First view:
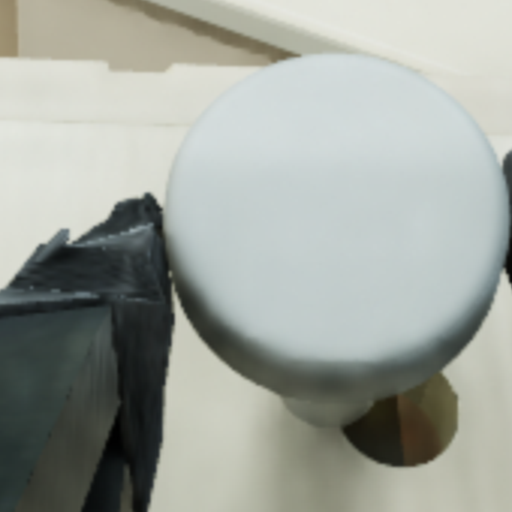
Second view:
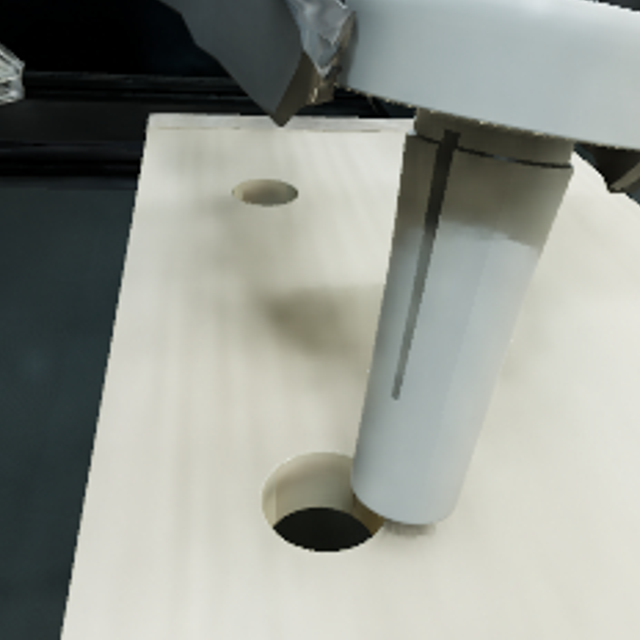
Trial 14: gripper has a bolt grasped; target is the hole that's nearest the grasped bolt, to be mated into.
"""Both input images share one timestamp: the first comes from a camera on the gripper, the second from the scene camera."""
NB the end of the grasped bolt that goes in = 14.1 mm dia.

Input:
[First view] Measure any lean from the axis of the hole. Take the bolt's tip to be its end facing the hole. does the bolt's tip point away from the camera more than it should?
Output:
yes

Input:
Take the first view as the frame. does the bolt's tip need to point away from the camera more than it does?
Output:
no

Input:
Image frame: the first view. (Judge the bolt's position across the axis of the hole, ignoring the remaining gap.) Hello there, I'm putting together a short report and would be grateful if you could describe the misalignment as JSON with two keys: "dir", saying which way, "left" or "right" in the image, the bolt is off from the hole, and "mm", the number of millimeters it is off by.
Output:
{"dir": "left", "mm": 9.6}

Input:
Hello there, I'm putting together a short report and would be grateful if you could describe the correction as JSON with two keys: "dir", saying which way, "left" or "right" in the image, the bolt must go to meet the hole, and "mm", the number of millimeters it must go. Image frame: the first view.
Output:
{"dir": "right", "mm": 9.6}

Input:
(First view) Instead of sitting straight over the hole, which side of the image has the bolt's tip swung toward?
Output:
Right
